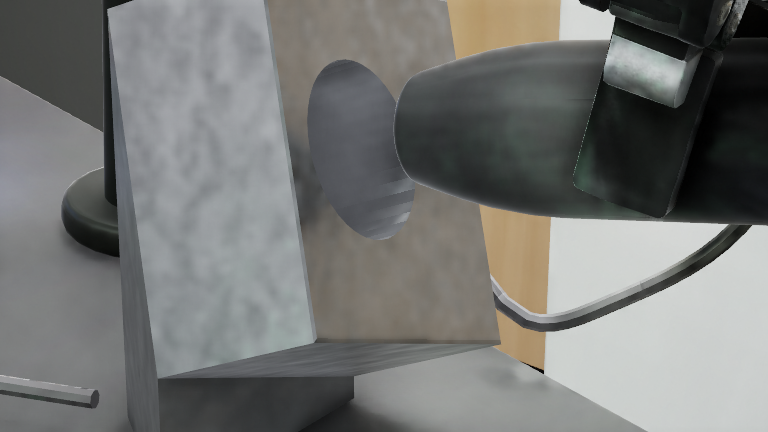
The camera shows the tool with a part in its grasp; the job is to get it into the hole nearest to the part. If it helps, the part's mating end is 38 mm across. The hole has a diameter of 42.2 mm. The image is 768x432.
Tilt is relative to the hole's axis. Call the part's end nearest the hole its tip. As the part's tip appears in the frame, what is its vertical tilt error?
Tip tilted up
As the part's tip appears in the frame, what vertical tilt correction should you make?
Tip tilted down
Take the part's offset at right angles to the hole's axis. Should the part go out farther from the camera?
No
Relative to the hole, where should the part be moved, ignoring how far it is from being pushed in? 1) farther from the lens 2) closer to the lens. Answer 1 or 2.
2
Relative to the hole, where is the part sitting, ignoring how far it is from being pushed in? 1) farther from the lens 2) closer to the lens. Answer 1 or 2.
1
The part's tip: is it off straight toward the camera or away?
Toward, by 2°.
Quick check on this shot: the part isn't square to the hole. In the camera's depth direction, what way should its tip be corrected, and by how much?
Away from the camera, 2°
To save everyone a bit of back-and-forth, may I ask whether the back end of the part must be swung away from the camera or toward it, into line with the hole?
Toward
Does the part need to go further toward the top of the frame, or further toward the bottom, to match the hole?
Further toward the bottom
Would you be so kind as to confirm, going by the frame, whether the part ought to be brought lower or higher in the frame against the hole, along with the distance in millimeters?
Lower, 1 mm
